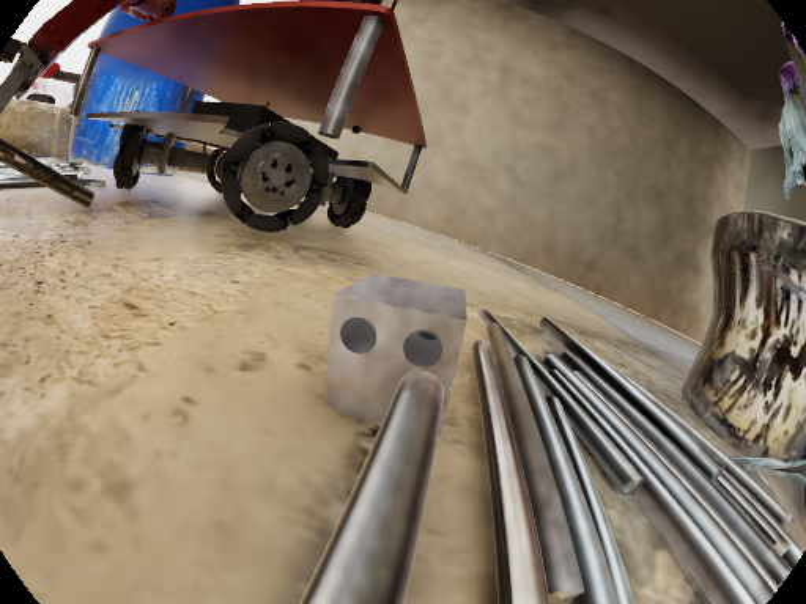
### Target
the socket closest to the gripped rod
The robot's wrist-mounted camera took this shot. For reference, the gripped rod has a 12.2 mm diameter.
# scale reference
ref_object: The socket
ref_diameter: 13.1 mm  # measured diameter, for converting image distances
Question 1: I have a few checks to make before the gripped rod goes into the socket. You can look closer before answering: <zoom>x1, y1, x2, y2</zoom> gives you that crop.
<zoom>300, 250, 530, 480</zoom>
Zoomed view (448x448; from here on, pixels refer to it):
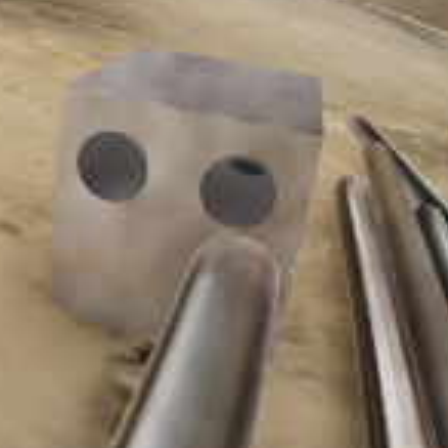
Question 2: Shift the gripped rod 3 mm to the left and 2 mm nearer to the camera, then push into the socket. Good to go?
Not yet. Swing the gripped rod's tail end 2.0° nearer to the camera, pivoting on its leading end. Then make that move, and slide it straight in.
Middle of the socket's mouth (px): (237, 193)
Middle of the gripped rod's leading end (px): (235, 271)
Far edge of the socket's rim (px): (228, 227)
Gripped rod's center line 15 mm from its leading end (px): (217, 332)
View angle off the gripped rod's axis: 30.3°
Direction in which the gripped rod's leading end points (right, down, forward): [0.19, -0.24, 0.95]
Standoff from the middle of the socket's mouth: 23 mm
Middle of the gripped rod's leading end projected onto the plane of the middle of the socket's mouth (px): (251, 209)
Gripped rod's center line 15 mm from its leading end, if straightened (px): (219, 329)
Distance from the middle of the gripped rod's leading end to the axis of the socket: 4 mm
